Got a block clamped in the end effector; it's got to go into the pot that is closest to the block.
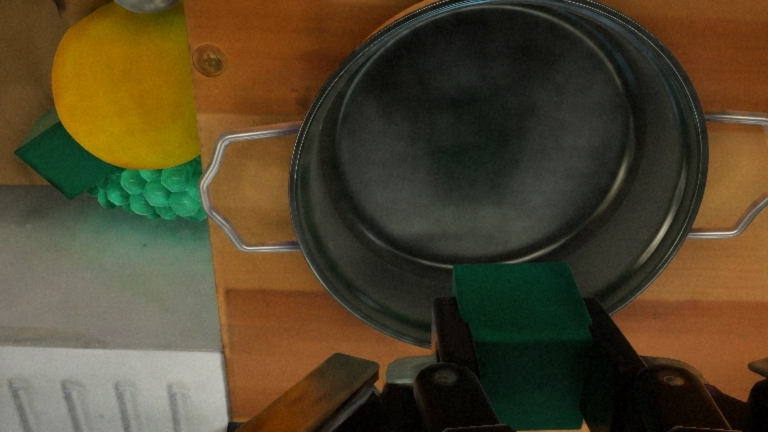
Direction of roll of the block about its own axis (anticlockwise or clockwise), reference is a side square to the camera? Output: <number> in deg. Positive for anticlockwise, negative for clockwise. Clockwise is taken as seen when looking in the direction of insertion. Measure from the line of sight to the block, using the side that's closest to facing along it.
-15.2
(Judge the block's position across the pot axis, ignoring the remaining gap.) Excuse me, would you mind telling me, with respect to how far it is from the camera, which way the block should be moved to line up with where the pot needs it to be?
Nearer the camera
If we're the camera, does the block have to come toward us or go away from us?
toward us
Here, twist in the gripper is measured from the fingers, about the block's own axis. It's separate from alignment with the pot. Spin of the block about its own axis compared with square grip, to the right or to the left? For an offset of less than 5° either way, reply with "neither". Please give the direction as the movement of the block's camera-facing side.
neither
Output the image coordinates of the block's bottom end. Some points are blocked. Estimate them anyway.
(505, 306)
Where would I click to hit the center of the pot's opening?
(496, 201)
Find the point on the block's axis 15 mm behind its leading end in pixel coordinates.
(515, 346)
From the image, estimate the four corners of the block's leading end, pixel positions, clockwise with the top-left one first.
(452, 263), (568, 260), (554, 346), (449, 348)
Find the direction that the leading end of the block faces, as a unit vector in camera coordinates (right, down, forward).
[-0.01, -0.53, 0.85]
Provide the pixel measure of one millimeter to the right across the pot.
4.2
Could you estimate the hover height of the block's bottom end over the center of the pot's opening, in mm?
1.6
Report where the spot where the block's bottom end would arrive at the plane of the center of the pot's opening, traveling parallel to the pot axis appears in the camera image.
(504, 302)
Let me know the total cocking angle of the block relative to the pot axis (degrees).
0.4
